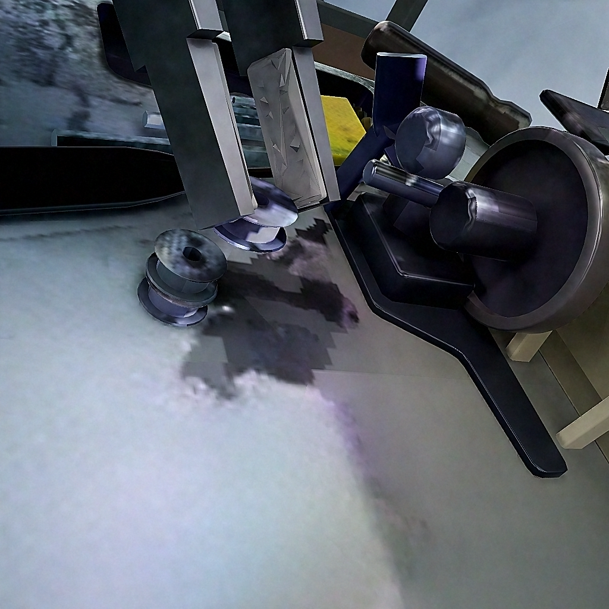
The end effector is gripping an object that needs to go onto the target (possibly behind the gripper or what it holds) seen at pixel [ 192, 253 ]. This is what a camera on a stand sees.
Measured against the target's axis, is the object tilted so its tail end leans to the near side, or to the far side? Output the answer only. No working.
Far side

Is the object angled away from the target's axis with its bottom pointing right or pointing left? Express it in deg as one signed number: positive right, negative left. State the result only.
4

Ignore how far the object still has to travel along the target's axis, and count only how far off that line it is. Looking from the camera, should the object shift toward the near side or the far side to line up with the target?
Far side

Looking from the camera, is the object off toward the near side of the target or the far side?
Near side
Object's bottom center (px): [246, 227]
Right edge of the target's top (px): [227, 270]
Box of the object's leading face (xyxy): [205, 202, 286, 253]
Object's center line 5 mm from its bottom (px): [252, 211]
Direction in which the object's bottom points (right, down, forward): [-0.37, 0.74, 0.56]
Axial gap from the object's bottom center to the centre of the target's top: 23.2 mm
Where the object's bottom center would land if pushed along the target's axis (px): [214, 289]
